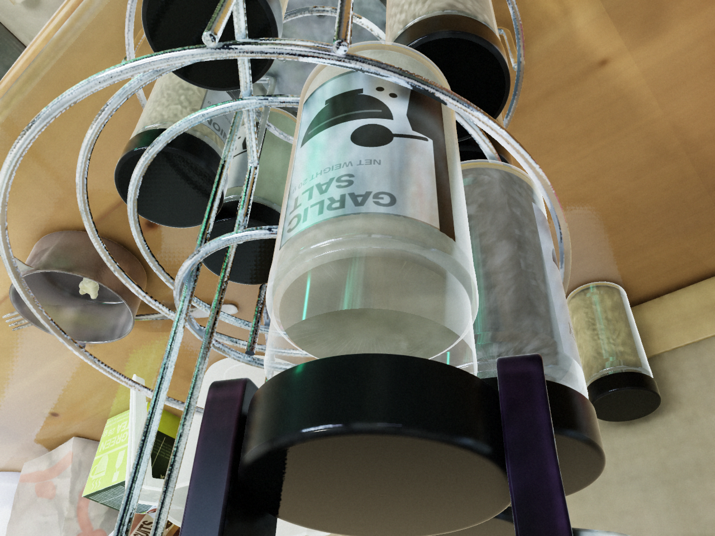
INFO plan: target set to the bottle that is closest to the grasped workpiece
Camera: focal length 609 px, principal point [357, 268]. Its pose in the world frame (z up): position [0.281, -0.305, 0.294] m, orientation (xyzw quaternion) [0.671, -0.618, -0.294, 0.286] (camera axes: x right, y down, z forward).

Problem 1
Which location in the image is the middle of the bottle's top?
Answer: [371, 320]

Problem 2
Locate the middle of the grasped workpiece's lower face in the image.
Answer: [378, 423]

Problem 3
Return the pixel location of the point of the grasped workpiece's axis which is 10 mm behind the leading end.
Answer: [377, 480]

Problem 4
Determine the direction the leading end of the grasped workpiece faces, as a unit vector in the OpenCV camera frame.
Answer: [0.04, -0.75, 0.66]

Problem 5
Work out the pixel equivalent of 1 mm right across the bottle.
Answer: 4.9

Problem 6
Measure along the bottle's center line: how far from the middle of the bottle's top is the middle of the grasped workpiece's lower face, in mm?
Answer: 24.0 mm

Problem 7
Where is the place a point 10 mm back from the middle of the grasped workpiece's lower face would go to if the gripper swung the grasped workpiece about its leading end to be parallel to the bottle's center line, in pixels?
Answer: [377, 479]

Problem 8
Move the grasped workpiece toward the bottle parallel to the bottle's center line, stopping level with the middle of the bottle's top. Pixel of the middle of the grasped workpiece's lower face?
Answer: [380, 314]

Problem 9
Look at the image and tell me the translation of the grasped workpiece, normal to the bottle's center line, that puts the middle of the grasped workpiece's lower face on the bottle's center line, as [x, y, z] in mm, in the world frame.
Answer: [-2.2, 1.7, 0.0]

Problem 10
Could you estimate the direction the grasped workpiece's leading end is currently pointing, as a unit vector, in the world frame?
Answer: [0.01, 0.00, -1.00]

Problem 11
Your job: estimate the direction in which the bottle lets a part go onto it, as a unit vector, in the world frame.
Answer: [0.00, 0.00, -1.00]

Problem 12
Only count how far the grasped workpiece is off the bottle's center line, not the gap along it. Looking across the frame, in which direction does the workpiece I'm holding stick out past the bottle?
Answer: To the right.

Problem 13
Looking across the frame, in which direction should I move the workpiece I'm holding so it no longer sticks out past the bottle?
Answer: To the left.

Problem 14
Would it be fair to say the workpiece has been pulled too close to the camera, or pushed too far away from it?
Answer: pulled
